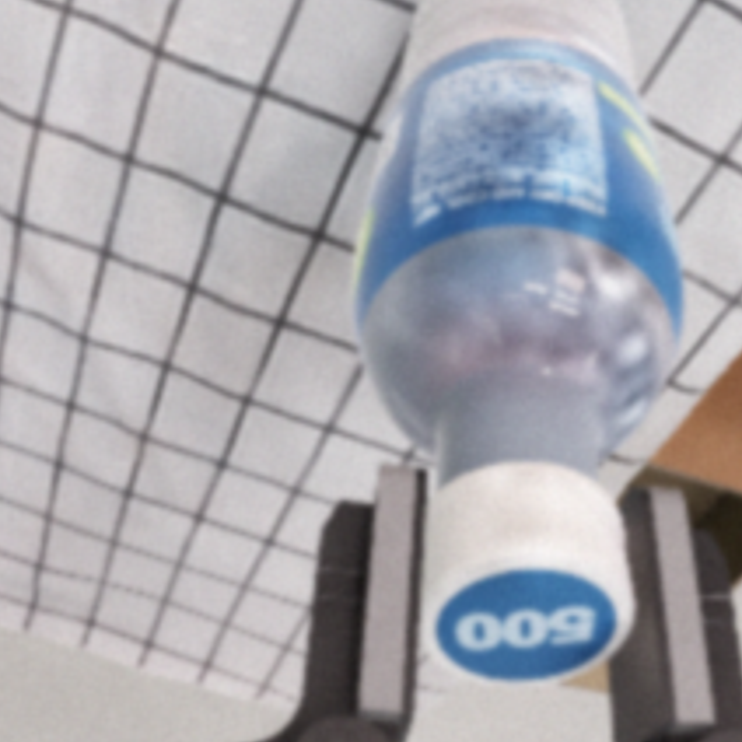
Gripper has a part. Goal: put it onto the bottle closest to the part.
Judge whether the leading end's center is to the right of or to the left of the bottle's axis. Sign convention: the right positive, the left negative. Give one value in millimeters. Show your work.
Leading end at (517, 539), bottle at (517, 518)
Gap along the axis ≈ 3.7 mm
Pushed straight on, it lands at (517, 519)
Its miss has a component of 0.4 px to the right
Scale that way ≈ 6.63 px/mm
Offset = 0.4 / 6.63 = 0.1 mm
Answer: +0.1
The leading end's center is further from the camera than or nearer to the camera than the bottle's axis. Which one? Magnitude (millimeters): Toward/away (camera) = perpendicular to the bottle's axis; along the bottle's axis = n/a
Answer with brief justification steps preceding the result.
Leading end at (517, 539), bottle at (517, 518)
Gap along the axis ≈ 3.7 mm
Pushed straight on, it lands at (517, 519)
Its miss has a component of 1.7 px further from the camera
Scale that way ≈ 4.16 px/mm
Offset = 1.7 / 4.16 = 0.4 mm
Answer: Further, 0.4 mm
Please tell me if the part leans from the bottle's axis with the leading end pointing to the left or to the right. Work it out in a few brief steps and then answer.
Leading end at (517, 539)
10 mm back along its center line: (522, 589)
If it were straight, that would be at (517, 594)
The difference has a component of 5.2 px to the right
At about 7.08 px/mm, that's 5.2 / 7.08 = 0.7 mm
Its tail end leans asin(0.7 / 10) = 4° that way, so its leading end points to the left
Answer: Left
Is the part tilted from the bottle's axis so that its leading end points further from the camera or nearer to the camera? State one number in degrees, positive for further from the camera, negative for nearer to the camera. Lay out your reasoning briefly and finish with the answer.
Leading end at (517, 539)
10 mm back along its center line: (522, 589)
If it were straight, that would be at (517, 594)
The difference has a component of 4.0 px nearer to the camera
At about 3.98 px/mm, that's 4.0 / 3.98 = 1.0 mm
Its tail end leans asin(1.0 / 10) = 6° that way, so its leading end points further from the camera
Answer: +6
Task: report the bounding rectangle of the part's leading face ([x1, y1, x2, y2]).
[412, 460, 621, 605]
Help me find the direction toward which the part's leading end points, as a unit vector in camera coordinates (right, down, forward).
[-0.06, -0.58, 0.81]
